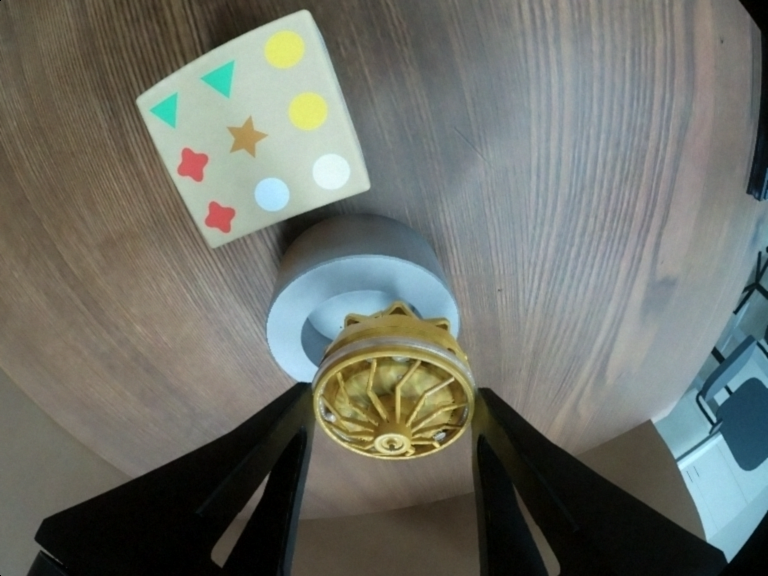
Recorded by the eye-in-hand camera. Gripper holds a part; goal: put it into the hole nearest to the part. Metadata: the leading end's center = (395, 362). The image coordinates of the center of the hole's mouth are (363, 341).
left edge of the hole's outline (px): (302, 348)
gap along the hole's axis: 19.9 mm
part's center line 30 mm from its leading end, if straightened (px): (408, 437)
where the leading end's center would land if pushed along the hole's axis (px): (388, 324)
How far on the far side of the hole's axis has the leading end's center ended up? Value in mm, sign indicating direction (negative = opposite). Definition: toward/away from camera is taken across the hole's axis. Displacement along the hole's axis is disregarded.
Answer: -7.6
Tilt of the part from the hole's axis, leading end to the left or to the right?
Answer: right
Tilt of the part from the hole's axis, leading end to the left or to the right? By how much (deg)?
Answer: right, 8°
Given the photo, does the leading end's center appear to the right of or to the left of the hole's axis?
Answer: right
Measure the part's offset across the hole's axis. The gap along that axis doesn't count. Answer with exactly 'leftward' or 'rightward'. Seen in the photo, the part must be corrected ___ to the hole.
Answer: leftward
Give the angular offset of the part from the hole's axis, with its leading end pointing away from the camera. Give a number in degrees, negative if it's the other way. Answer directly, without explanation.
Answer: 11
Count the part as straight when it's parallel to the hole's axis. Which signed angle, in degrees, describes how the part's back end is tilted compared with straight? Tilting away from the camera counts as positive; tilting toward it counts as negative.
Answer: -11°
